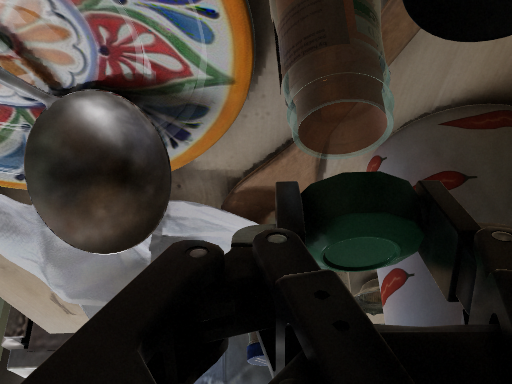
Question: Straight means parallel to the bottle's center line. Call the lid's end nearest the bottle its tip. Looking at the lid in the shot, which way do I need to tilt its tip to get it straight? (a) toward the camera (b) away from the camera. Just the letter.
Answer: a
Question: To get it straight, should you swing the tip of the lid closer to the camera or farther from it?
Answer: closer
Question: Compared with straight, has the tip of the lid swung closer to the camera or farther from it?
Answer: farther
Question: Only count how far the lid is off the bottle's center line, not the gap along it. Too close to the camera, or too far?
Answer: Too far.
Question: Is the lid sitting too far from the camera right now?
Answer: Yes
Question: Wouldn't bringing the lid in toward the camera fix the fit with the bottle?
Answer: Yes
